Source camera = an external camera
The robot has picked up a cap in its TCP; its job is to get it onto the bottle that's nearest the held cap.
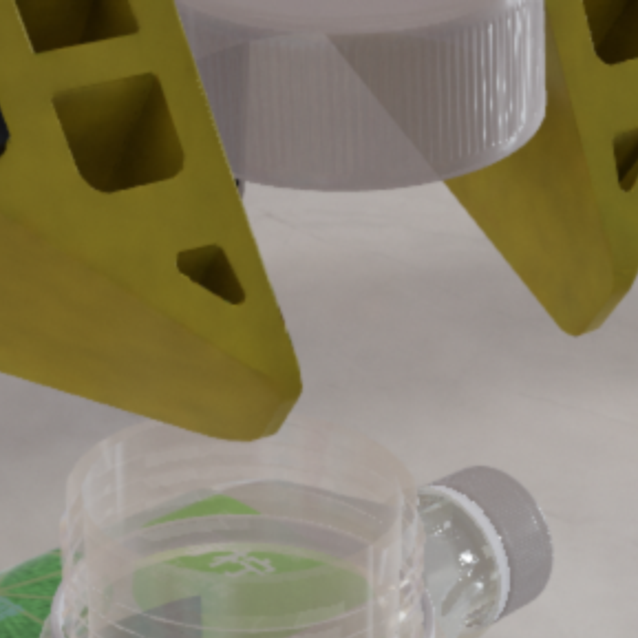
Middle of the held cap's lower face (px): x=345, y=104
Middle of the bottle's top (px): x=243, y=491
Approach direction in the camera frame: [-0.10, 0.79, 0.60]
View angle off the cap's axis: 67°
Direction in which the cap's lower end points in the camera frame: [-0.05, 0.77, 0.63]
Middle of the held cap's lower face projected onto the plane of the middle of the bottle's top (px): x=340, y=409
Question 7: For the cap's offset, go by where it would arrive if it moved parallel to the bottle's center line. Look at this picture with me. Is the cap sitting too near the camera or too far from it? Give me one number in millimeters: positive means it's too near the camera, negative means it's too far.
-18 mm
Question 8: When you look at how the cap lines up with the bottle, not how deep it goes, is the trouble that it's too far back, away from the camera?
Yes
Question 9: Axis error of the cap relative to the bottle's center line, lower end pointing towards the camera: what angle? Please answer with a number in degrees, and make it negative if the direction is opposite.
-2
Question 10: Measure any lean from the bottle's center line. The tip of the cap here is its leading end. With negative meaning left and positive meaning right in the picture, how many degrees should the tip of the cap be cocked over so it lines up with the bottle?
-4°
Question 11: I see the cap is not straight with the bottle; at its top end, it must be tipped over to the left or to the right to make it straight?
It must be tipped to the right.
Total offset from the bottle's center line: 21 mm
